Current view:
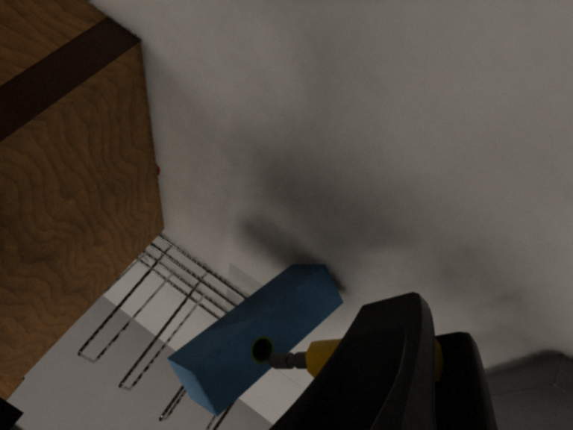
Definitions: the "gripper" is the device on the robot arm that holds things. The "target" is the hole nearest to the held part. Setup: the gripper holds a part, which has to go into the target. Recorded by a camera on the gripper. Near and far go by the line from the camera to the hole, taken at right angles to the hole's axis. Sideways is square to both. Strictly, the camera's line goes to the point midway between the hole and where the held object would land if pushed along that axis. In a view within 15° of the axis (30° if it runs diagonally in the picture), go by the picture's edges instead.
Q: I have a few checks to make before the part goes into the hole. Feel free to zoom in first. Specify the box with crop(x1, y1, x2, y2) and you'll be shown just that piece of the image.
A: crop(210, 280, 360, 430)
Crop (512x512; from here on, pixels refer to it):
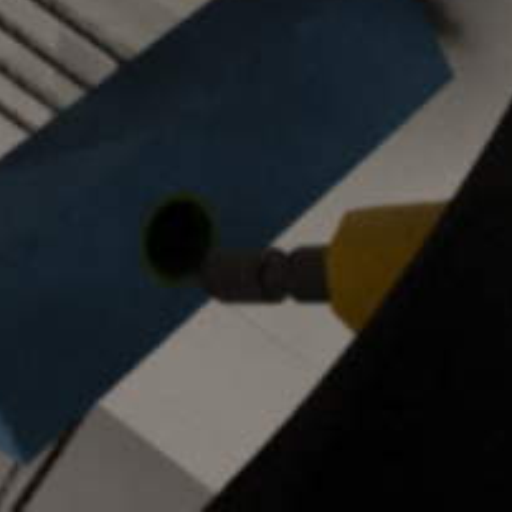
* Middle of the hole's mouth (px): (179, 239)
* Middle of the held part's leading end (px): (202, 277)
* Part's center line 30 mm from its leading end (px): (375, 272)
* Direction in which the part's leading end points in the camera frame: [-0.63, 0.27, 0.73]
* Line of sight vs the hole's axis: 32.8°
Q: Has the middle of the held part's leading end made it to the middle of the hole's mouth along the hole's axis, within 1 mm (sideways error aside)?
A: No
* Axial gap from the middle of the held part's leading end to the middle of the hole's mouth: 16 mm
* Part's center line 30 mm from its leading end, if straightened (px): (358, 332)
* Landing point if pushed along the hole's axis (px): (136, 254)
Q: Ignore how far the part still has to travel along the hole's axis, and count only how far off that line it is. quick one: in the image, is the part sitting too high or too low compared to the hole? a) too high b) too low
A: b
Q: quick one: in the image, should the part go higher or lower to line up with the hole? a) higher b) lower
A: a
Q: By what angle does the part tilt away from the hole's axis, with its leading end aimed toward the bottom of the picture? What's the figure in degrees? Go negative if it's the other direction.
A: 11.7
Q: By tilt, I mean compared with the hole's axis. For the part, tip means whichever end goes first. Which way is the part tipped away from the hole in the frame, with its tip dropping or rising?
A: dropping
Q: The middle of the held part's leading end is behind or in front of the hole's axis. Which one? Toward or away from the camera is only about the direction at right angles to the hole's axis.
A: In front
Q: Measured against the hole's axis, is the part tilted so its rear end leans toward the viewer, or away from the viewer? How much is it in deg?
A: Away, 1.4°
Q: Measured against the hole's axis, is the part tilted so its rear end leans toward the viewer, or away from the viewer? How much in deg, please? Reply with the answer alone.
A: Away, 1.4°
